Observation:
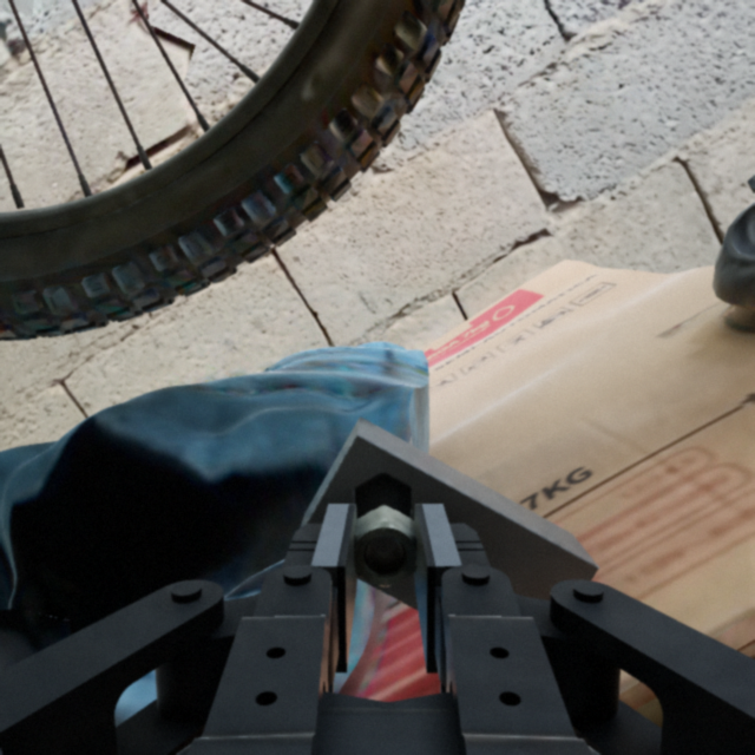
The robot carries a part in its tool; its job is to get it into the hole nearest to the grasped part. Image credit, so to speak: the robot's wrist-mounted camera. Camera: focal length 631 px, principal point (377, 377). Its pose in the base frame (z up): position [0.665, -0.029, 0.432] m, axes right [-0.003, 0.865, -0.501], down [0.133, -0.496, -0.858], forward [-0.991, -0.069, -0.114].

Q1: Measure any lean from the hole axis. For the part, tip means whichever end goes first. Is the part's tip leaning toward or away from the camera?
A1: It's leaning toward the camera.
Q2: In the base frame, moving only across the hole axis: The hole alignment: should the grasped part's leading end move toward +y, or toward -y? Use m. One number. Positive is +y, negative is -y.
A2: -0.001
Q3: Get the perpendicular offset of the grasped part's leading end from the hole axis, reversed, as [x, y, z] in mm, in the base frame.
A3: [0.0, -1.1, -1.6]
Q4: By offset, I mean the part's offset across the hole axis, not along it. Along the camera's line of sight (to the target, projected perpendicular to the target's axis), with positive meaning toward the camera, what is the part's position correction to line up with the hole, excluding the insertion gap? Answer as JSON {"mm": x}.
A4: {"mm": -2}
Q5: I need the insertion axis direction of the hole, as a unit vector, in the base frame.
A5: [-1.00, 0.00, 0.00]
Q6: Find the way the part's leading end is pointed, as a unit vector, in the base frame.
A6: [-1.00, 0.04, 0.06]
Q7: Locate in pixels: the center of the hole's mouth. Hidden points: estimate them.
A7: (383, 504)
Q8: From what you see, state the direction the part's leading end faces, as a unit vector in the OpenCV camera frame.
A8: [0.00, -0.20, 0.98]
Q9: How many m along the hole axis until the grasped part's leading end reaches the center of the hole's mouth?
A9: 0.028 m
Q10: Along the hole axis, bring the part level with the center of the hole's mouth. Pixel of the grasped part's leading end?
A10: (383, 498)
